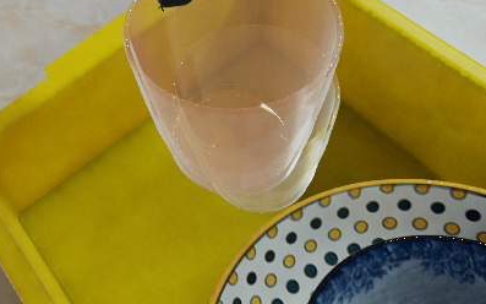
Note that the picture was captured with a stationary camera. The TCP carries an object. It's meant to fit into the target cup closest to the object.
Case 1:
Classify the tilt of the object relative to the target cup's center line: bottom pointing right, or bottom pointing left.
Left
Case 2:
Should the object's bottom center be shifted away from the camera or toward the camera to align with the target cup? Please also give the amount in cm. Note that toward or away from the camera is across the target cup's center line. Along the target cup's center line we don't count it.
Away, 3.1 cm
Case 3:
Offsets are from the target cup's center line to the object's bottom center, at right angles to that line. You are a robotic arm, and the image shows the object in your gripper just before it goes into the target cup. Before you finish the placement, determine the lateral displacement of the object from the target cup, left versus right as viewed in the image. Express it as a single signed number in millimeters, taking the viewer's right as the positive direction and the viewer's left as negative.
-12 mm
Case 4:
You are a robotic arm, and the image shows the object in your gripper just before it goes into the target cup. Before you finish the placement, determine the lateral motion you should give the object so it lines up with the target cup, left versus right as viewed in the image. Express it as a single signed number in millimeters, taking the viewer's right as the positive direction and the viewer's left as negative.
+12 mm
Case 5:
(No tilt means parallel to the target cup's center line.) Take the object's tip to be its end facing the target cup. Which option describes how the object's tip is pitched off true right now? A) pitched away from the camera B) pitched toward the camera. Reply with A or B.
B
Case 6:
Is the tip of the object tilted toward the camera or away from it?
toward
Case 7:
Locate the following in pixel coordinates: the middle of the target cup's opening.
x=252, y=87
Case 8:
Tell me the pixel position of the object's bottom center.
x=233, y=139
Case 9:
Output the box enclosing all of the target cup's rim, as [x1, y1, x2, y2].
[175, 27, 335, 156]
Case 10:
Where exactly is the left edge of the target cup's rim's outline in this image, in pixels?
x=174, y=90
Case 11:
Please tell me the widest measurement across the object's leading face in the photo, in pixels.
130 px
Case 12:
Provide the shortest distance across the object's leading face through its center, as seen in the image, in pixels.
109 px
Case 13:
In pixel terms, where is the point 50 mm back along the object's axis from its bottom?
x=230, y=81
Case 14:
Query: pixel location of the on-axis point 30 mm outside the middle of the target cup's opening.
x=250, y=53
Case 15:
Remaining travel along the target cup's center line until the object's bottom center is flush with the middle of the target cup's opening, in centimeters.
0.2 cm
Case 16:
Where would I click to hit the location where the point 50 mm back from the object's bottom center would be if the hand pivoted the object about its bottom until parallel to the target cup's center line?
x=226, y=84
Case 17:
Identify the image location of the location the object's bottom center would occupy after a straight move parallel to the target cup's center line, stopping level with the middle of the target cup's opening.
x=233, y=141
